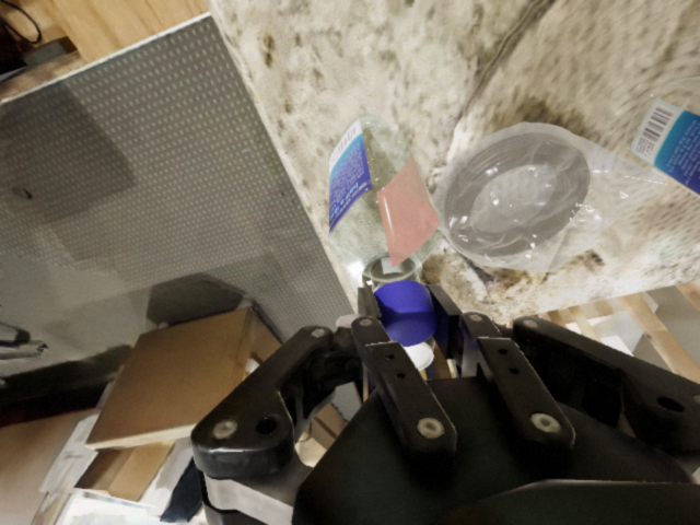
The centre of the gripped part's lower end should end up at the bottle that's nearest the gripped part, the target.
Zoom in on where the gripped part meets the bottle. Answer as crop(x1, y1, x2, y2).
crop(330, 240, 440, 350)
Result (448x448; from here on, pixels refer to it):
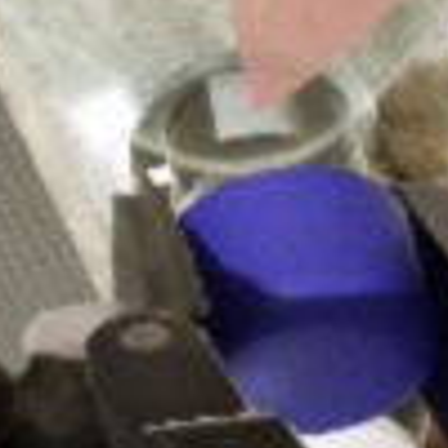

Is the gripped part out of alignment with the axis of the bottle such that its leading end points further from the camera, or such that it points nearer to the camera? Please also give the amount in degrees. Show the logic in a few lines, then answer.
If it were straight, the gripped part would be seen about 51° from end-on
It's seen about 52° from end-on
Its tail end leans 52 - 51 = 1° further from the camera, so its leading end points nearer to the camera
Answer: Nearer, 1°

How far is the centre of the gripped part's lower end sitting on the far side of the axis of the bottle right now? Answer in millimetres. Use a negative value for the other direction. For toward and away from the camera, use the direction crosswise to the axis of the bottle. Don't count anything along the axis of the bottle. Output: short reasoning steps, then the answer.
Leading end at [284, 246], bottle at [276, 217]
Gap along the axis ≈ 3.3 mm
Pushed straight on, it lands at [280, 227]
Its miss has a component of 10.4 px further from the camera
Scale that way ≈ 5.08 px/mm
Offset = 10.4 / 5.08 = 2.0 mm
Answer: 2.0

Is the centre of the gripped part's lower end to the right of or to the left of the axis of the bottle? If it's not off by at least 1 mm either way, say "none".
none
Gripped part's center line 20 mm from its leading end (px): [313, 380]
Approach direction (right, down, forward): [-0.05, -0.68, 0.73]
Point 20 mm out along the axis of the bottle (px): [303, 346]
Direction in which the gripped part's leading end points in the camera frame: [-0.06, -0.69, 0.72]
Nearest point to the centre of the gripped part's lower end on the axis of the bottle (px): [280, 237]
